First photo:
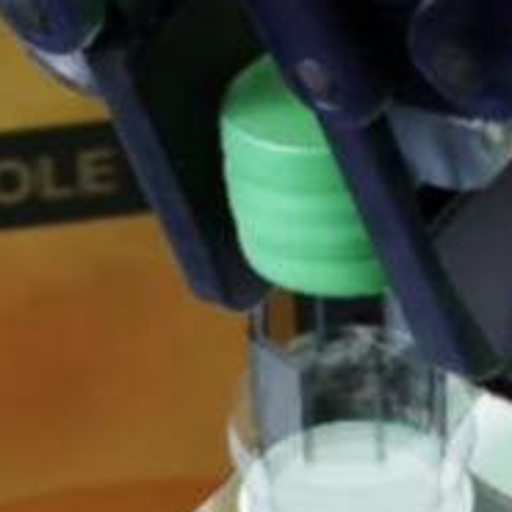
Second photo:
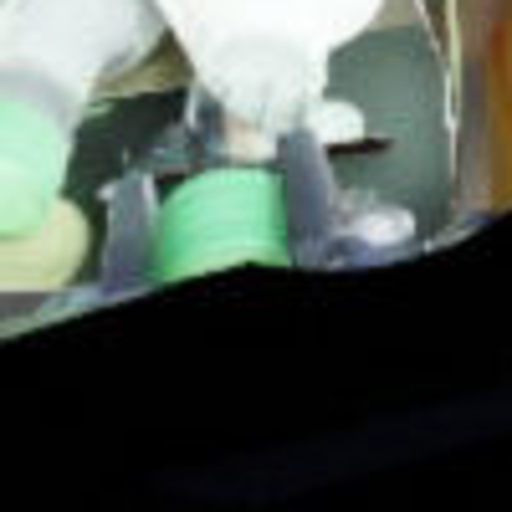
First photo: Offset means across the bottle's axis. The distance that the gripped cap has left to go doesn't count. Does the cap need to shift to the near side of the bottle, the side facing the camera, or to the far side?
near
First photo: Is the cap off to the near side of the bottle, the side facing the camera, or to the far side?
far
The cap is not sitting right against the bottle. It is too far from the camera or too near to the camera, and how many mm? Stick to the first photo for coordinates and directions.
Too far from the camera, by 1.1 mm.
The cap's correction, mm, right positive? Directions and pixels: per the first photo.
-2.5 mm
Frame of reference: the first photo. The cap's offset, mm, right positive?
2.5 mm
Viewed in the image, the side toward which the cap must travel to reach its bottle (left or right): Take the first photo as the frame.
Left
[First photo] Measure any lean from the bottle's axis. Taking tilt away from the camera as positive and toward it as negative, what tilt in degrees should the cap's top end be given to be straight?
-11°
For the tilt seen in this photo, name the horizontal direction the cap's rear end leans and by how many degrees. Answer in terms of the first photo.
Left, 6°
